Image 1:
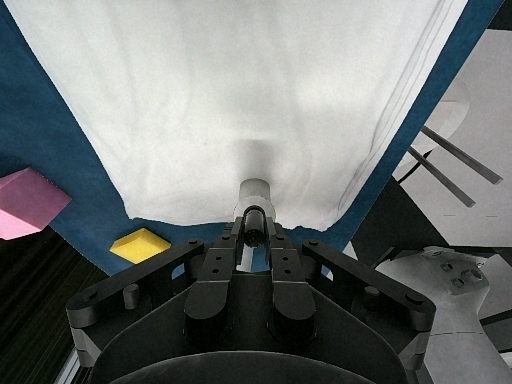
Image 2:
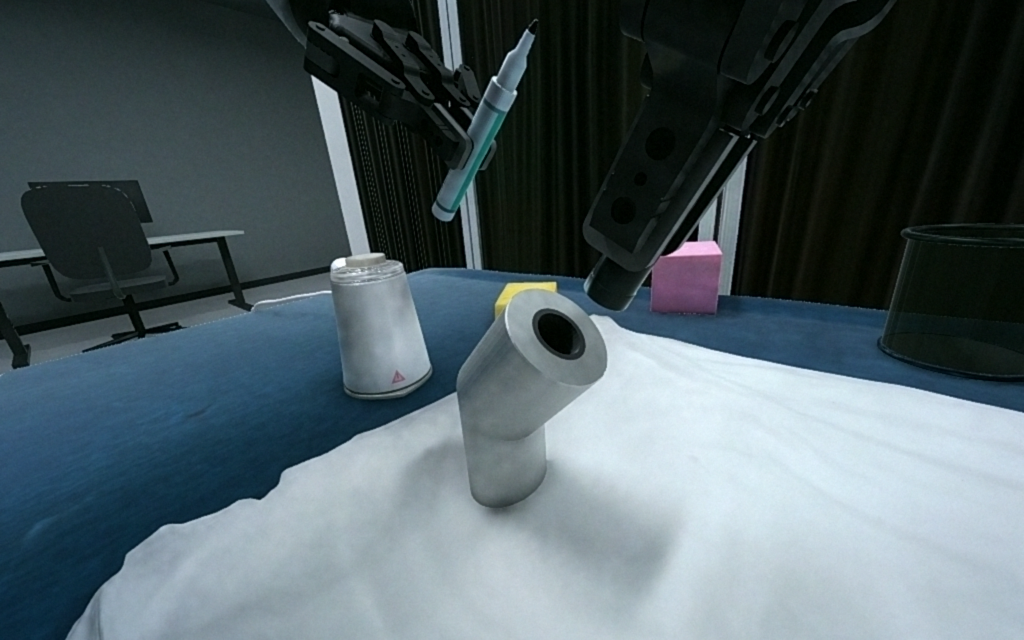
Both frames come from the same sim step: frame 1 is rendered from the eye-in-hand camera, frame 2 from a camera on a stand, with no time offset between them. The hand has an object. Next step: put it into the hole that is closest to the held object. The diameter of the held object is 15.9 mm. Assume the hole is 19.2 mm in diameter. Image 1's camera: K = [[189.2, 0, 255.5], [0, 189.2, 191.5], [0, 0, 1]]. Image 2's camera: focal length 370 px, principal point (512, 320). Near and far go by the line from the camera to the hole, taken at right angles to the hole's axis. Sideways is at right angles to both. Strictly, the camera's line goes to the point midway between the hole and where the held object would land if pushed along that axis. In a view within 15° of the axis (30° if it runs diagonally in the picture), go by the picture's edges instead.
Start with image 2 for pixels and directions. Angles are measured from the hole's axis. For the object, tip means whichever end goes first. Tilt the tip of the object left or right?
Left
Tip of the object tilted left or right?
Right
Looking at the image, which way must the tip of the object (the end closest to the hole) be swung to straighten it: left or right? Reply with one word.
left
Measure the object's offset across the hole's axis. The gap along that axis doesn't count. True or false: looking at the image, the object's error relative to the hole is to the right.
True
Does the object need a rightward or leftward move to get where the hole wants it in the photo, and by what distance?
Leftward, 2 mm
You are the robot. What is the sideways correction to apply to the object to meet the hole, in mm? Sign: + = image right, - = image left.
-2 mm
